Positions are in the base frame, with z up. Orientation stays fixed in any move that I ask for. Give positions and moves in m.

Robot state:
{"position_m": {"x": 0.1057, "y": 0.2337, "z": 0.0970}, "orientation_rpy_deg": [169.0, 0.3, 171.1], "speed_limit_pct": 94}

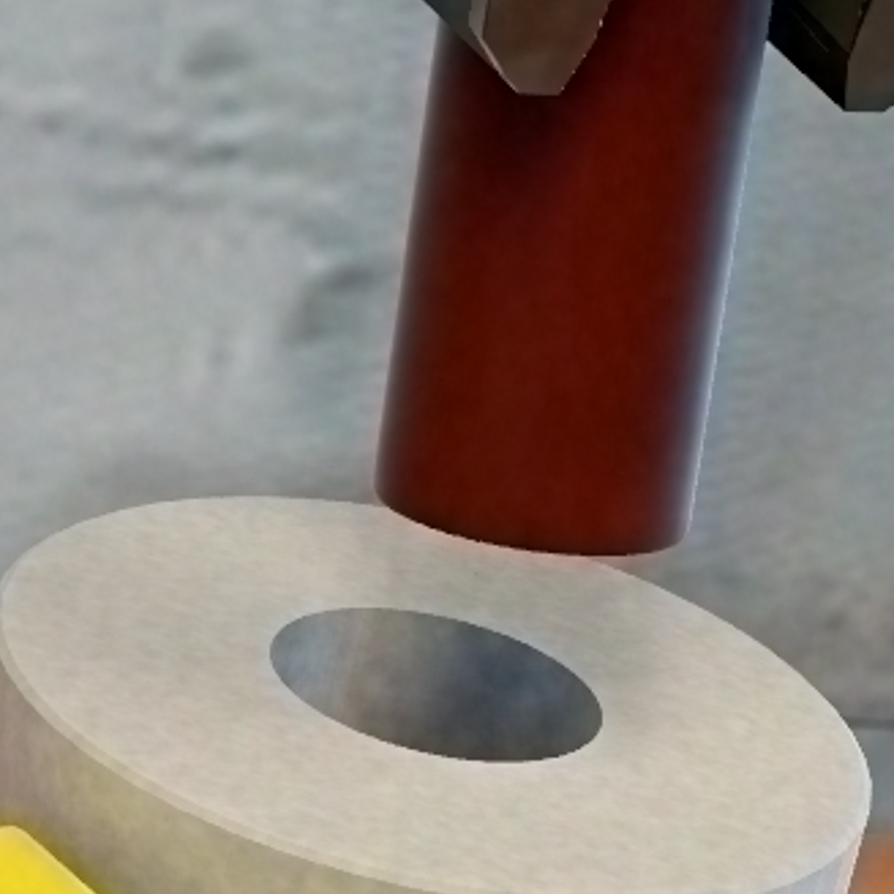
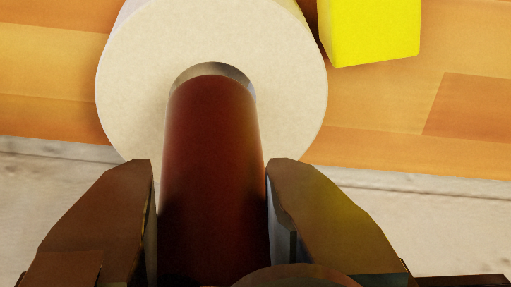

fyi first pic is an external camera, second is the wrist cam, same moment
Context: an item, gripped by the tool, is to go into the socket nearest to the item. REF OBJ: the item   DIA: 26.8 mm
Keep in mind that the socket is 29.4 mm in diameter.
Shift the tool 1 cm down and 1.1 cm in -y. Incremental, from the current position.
{"x": 0.0000, "y": -0.0110, "z": -0.0100}
